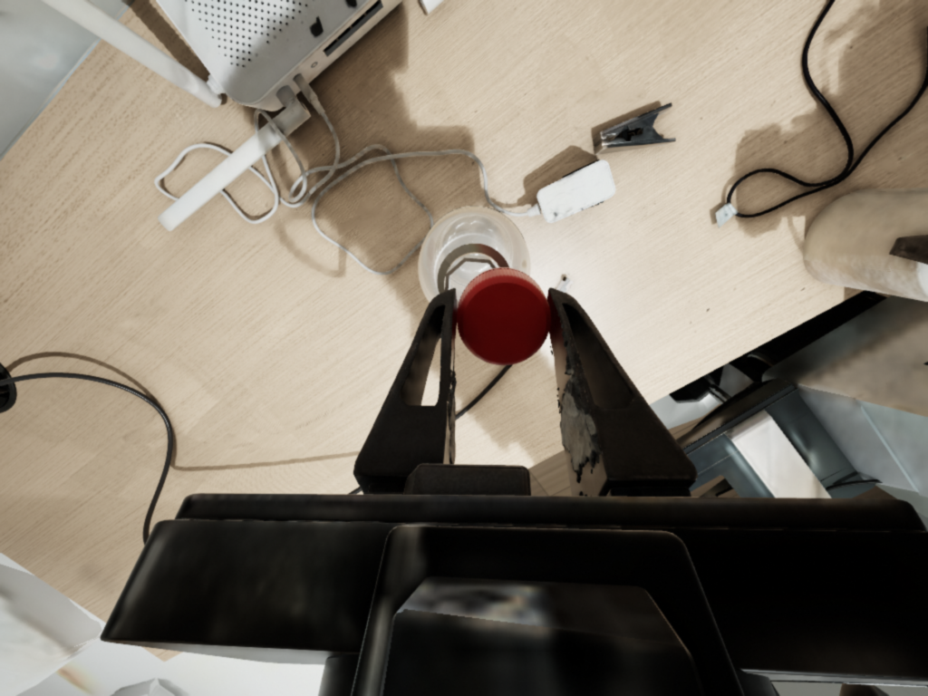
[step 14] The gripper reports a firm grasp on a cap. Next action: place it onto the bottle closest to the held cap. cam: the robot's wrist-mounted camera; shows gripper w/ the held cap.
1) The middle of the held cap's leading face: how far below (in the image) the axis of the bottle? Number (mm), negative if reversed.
+4.3

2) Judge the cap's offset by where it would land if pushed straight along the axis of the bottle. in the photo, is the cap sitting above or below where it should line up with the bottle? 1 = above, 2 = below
2
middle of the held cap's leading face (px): (501, 310)
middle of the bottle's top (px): (474, 288)
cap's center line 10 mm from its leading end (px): (503, 318)
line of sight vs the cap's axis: 15 degrees
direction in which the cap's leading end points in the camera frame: [0.05, -0.35, 0.94]
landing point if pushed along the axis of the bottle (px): (498, 299)
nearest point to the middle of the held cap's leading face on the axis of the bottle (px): (474, 298)
